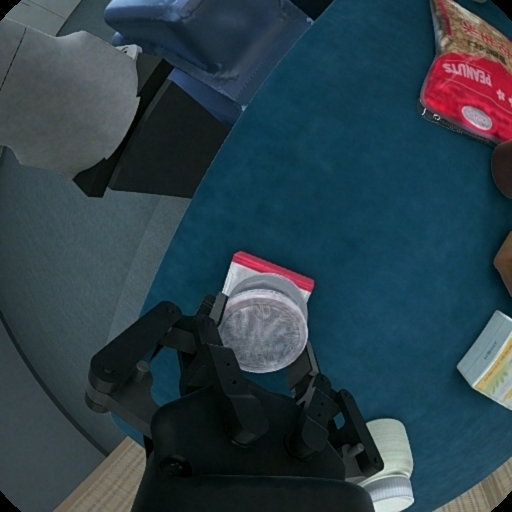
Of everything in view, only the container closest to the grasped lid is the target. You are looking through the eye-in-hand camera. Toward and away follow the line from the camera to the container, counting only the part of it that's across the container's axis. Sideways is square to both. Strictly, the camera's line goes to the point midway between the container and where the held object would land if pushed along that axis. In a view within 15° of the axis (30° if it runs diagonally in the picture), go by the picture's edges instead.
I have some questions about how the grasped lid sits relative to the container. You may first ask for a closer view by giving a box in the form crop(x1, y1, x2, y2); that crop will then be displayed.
crop(190, 270, 340, 420)
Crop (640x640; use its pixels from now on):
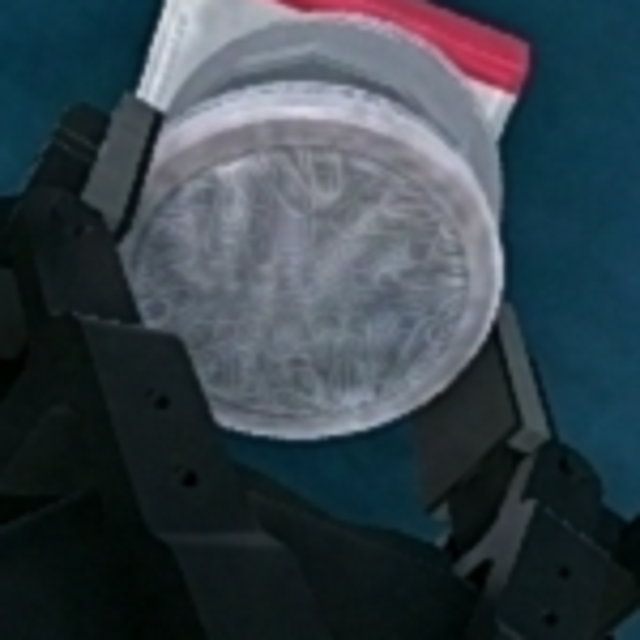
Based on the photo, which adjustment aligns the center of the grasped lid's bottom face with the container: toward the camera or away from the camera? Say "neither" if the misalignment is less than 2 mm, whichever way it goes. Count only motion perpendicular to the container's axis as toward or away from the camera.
toward
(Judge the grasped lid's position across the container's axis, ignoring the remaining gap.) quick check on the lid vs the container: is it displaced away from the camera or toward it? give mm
away from the camera, 3 mm
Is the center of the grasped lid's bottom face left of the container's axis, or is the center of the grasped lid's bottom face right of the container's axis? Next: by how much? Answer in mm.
right, 2 mm
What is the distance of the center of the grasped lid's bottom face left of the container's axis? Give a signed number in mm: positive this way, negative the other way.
-2
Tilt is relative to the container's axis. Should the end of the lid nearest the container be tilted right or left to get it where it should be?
right
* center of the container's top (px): (311, 214)
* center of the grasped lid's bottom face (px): (299, 259)
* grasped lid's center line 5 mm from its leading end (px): (299, 276)
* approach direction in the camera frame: [0.25, -0.15, 0.96]
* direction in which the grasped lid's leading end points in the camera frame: [0.02, -0.26, 0.97]
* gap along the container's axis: 9 mm
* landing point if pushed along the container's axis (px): (311, 235)
